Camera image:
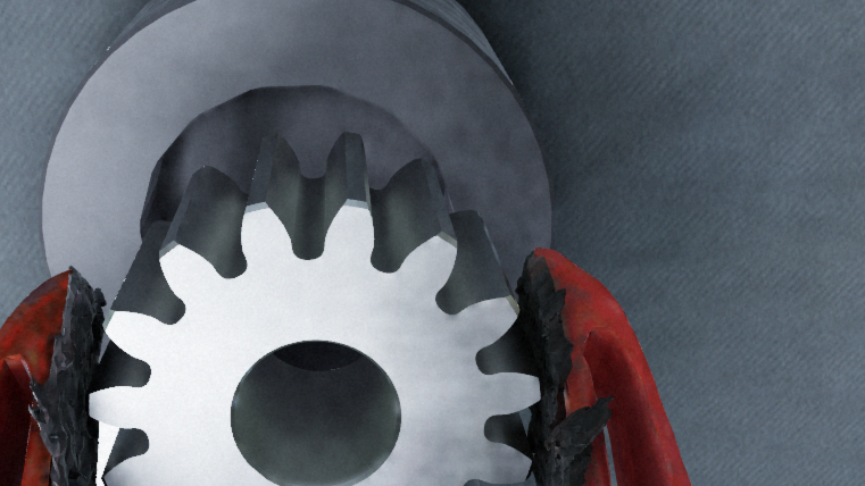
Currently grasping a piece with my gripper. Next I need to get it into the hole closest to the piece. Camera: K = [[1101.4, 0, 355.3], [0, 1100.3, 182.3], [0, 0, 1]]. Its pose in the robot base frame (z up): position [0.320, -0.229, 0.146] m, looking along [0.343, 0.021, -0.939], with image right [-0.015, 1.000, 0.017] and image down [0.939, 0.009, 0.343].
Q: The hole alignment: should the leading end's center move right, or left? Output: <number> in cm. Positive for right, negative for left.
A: -0.3
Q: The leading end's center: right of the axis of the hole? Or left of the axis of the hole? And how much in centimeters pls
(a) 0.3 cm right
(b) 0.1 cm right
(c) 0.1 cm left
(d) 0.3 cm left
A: a
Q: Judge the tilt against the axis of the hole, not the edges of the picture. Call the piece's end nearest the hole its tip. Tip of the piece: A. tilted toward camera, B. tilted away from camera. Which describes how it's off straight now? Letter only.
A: B
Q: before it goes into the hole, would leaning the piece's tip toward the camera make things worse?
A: no
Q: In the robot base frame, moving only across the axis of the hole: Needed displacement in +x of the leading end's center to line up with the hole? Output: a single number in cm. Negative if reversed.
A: 0.2
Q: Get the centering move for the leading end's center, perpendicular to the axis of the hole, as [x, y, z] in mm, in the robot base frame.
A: [2.5, -3.3, 0.0]
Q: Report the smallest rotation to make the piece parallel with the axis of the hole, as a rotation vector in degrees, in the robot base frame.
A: [0, 3, 0]
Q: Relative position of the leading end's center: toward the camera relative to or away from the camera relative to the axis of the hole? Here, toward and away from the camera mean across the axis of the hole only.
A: toward
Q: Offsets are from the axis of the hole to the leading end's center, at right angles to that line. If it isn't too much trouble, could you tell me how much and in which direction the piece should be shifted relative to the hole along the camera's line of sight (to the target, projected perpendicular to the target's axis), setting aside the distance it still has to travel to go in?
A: 3 mm away from the camera
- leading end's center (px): (319, 309)
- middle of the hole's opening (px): (298, 236)
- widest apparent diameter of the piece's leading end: 371 px
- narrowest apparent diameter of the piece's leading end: 340 px
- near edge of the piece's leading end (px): (330, 128)
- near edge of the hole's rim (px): (306, 83)
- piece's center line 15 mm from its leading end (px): (317, 368)
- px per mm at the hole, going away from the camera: 6.7
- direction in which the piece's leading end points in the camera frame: [-0.02, -0.29, 0.96]
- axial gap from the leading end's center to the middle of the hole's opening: 2.7 cm
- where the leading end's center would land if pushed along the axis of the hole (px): (322, 219)
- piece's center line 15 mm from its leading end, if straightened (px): (317, 376)
